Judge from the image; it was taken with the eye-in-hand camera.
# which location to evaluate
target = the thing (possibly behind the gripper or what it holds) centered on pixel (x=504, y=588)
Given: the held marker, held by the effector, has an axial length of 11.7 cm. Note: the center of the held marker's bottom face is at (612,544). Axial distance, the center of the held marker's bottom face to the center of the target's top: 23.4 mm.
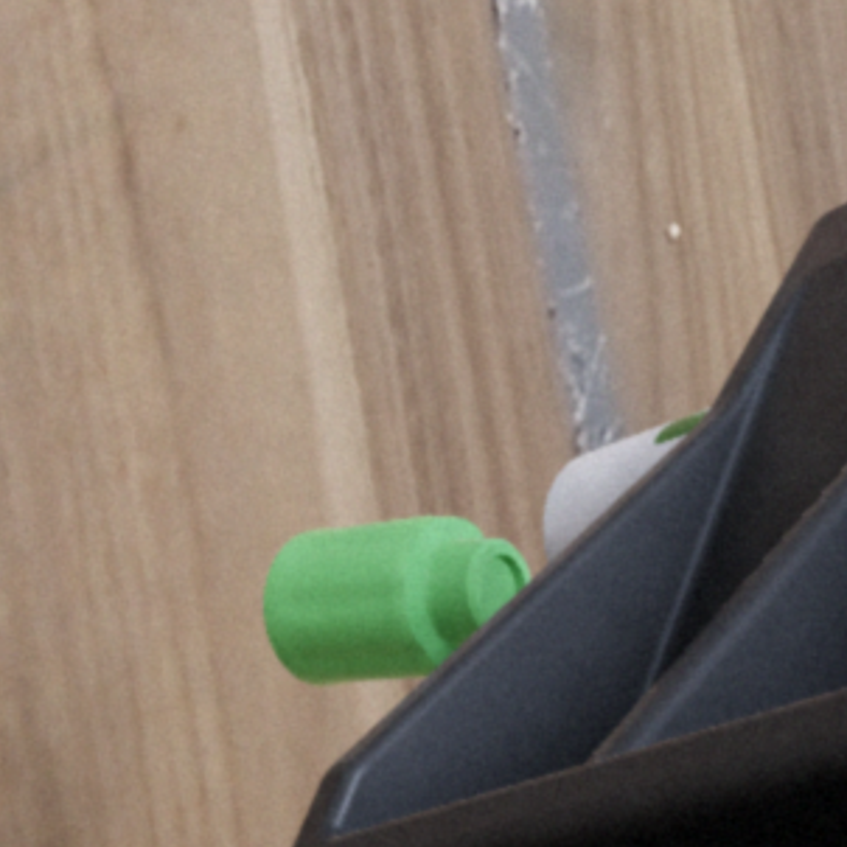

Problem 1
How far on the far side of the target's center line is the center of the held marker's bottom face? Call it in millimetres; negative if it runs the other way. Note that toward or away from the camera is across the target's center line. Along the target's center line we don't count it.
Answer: -12.1
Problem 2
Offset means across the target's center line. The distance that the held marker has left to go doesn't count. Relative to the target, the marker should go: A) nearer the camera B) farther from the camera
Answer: B
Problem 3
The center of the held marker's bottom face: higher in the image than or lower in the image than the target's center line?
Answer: higher
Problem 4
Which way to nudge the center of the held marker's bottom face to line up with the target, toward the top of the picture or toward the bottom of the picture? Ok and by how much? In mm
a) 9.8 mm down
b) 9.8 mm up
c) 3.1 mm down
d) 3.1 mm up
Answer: c
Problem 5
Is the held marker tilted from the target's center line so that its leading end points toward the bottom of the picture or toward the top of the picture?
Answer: down
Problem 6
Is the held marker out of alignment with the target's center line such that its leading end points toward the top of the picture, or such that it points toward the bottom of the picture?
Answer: down
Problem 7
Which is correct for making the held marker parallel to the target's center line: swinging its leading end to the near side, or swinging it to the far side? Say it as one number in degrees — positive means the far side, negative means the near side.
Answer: -12
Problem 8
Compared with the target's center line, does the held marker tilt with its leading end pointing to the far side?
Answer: yes
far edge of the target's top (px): (535,585)
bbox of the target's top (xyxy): [470, 537, 535, 640]
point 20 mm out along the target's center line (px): (661,572)
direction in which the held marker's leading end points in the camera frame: [-0.60, 0.33, 0.73]
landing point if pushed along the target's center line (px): (424,565)
